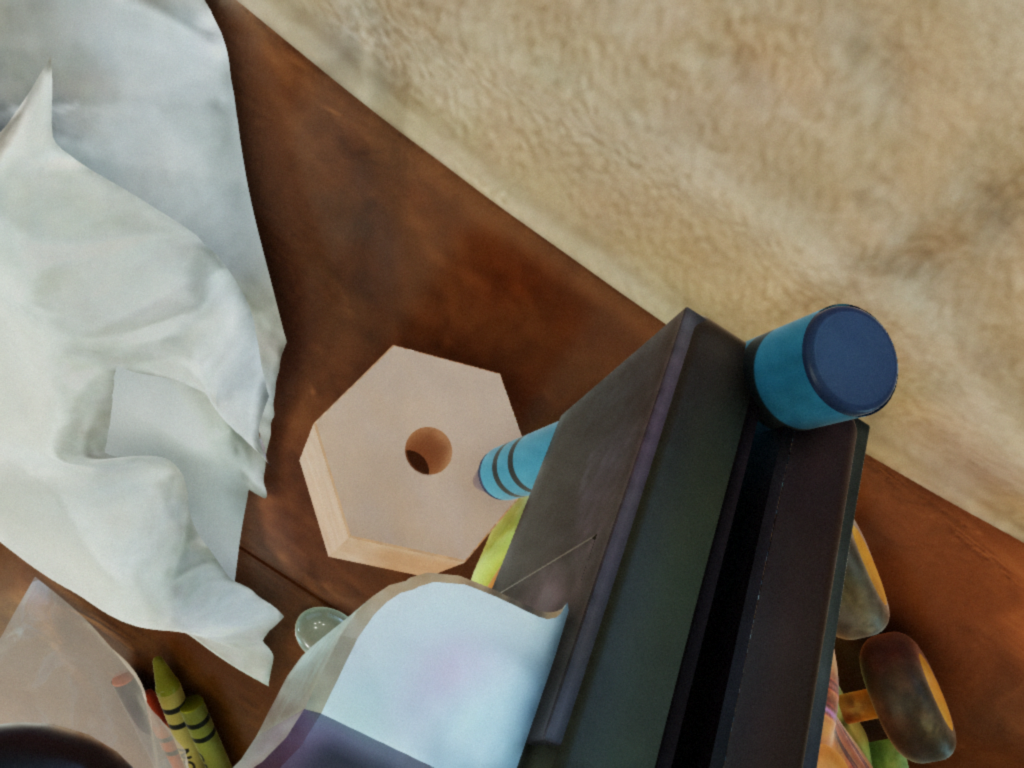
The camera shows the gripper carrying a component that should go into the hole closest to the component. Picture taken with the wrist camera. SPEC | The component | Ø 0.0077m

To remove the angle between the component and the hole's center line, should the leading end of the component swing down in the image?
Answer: yes

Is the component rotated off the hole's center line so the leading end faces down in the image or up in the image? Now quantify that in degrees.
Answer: up, 5°

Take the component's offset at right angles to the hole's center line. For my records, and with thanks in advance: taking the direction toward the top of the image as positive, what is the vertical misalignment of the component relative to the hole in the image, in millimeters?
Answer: -10.5 mm

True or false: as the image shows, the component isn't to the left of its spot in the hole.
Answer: True

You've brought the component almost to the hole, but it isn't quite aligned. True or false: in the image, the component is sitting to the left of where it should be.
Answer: False
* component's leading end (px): (480, 481)
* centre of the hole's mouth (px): (428, 450)
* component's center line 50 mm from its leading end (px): (621, 434)
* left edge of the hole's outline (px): (404, 449)
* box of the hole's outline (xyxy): [405, 427, 452, 474]
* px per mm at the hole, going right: 5.3

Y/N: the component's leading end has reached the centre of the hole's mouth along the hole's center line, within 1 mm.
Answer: no
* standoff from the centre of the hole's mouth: 27.6 mm
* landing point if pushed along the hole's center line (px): (440, 508)
